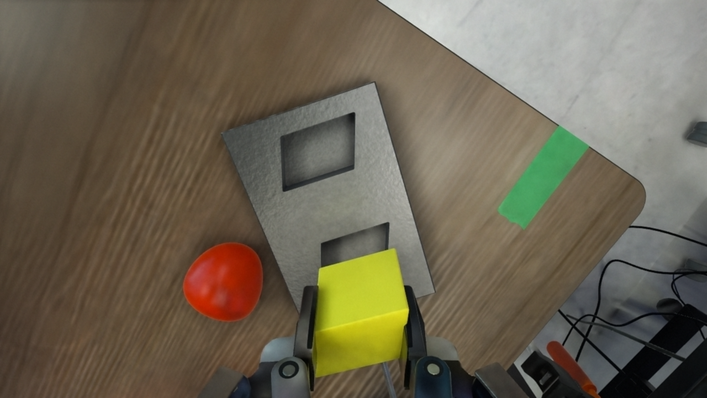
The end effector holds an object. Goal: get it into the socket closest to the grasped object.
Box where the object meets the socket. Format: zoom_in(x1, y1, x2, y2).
zoom_in(250, 190, 440, 380)
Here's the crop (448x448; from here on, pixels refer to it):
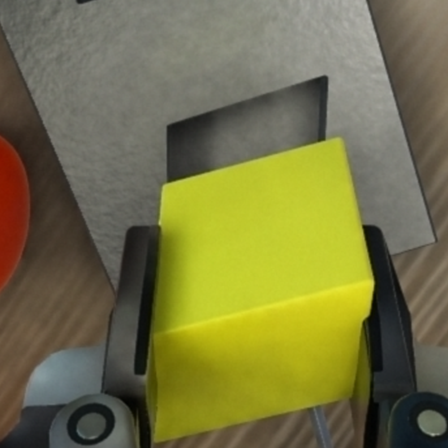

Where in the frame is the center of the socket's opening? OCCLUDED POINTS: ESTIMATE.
(246, 156)

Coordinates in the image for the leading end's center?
(249, 212)

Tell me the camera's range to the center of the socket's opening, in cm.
20.9 cm

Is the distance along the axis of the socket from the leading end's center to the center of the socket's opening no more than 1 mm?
no

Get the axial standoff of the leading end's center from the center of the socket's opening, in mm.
25.8 mm

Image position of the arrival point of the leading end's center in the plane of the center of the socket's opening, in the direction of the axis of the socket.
(244, 158)

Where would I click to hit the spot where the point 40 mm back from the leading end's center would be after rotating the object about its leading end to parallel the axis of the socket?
(261, 331)

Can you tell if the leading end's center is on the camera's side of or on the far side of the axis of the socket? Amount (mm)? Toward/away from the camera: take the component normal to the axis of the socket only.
far side, 0.3 mm

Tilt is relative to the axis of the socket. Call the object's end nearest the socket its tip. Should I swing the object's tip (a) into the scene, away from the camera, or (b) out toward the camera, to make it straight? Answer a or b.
a

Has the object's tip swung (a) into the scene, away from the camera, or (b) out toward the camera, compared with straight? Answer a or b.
b

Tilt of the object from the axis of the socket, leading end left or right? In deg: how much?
right, 2°

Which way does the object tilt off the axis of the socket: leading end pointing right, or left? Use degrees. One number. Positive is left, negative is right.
-2
